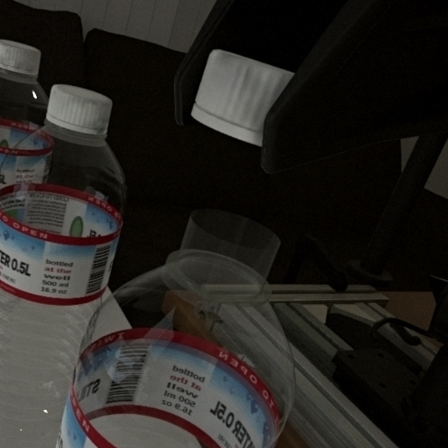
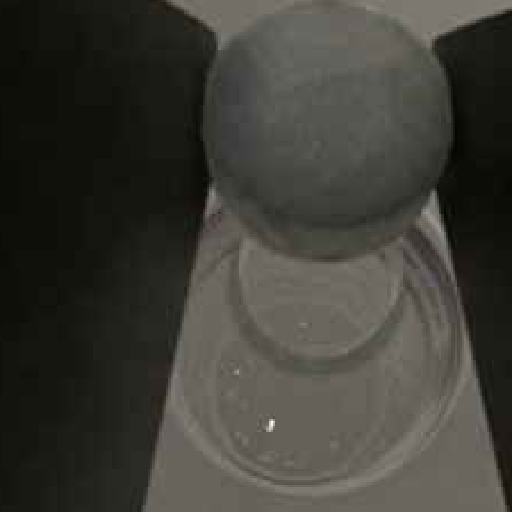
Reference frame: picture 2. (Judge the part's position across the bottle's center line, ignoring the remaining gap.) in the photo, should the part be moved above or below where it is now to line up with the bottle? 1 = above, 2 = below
2
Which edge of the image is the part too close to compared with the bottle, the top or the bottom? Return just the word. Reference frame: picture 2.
top
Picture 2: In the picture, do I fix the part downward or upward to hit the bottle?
Fix it downward in the picture.
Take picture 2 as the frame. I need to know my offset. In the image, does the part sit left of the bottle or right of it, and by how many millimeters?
Left of it, 1 mm
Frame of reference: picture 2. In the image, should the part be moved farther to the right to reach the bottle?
Yes
